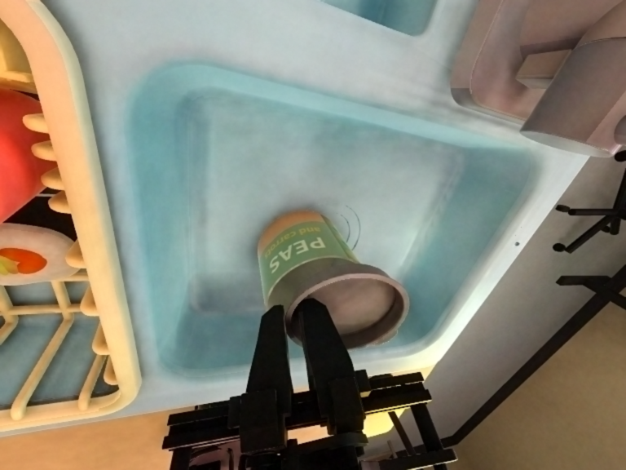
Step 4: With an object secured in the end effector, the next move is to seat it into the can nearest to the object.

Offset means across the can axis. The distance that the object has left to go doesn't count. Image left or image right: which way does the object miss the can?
Image right
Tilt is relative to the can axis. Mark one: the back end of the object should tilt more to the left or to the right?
right
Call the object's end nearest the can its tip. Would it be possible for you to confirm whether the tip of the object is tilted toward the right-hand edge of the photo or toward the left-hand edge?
It is tilted toward the right-hand edge.
